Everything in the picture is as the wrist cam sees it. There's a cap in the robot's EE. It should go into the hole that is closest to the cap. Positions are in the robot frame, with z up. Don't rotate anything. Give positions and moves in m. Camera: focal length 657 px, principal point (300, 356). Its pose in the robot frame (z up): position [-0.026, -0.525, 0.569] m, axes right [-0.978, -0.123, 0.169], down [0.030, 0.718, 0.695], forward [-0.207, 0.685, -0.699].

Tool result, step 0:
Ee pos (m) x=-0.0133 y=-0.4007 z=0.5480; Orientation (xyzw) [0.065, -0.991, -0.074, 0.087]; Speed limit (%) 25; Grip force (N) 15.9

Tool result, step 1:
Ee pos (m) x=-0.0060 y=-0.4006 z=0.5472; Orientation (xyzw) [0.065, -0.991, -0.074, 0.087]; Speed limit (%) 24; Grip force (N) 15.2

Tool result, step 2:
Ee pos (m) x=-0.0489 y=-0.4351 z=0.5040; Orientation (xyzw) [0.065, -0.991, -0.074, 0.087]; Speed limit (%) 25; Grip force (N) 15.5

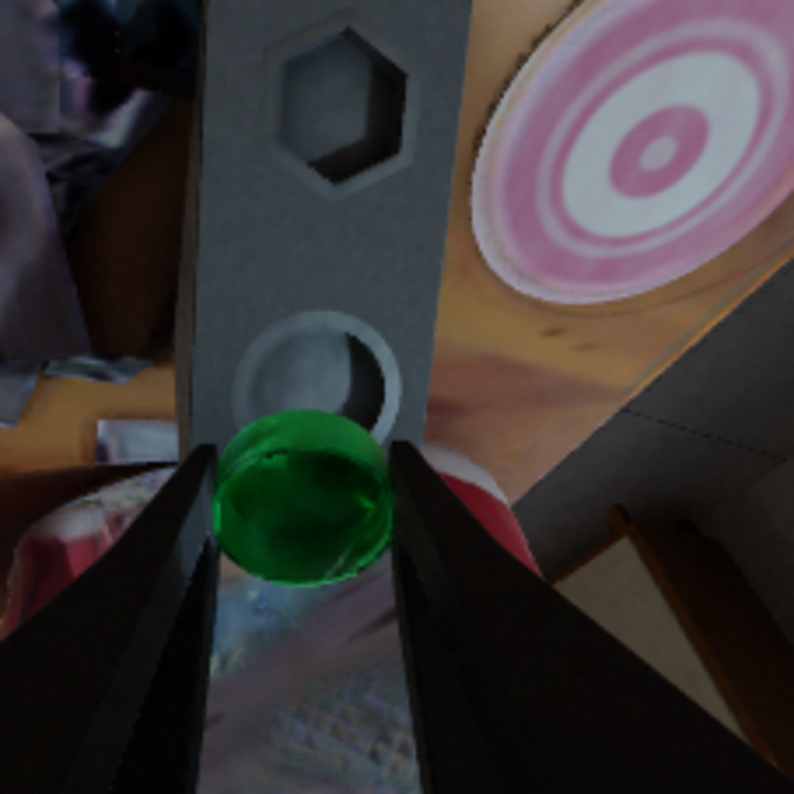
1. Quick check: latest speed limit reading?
25%
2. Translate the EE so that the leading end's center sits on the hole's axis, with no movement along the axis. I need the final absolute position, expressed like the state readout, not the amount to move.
x=-0.0584 y=-0.4396 z=0.5015
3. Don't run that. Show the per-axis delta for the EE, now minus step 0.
x=-0.0356 y=-0.0344 z=-0.0440
